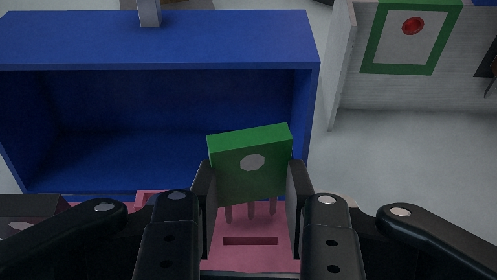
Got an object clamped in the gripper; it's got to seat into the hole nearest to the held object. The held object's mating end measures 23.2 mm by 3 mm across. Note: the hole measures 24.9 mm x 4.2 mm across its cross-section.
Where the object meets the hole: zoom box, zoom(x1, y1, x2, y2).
zoom(160, 110, 330, 280)
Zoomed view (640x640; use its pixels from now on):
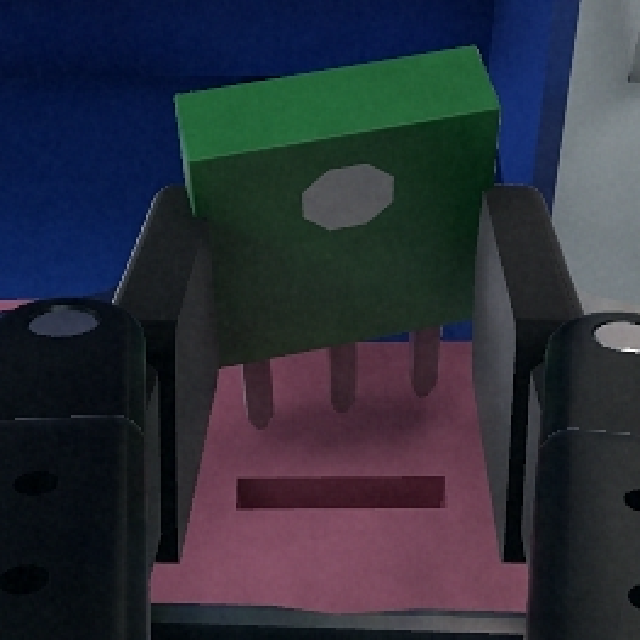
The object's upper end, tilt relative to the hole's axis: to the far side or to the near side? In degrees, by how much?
far side, 3 degrees
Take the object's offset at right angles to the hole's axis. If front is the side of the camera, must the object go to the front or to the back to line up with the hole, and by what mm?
To the front, 9.5 mm.
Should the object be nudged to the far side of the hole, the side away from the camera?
No
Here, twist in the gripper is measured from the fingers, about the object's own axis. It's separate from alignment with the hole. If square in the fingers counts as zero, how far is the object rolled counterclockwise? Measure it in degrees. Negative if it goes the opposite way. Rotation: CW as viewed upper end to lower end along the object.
14
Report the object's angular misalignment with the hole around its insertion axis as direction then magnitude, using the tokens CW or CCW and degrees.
CCW 12
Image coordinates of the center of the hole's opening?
[341, 492]
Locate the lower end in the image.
[342, 409]
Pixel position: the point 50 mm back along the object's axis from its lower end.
[337, 129]
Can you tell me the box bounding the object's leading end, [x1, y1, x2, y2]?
[252, 385, 430, 433]
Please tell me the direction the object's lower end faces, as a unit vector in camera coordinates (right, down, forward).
[0.01, 0.69, 0.73]
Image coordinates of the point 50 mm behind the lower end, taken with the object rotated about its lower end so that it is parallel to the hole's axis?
[344, 153]
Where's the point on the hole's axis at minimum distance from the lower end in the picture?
[341, 482]
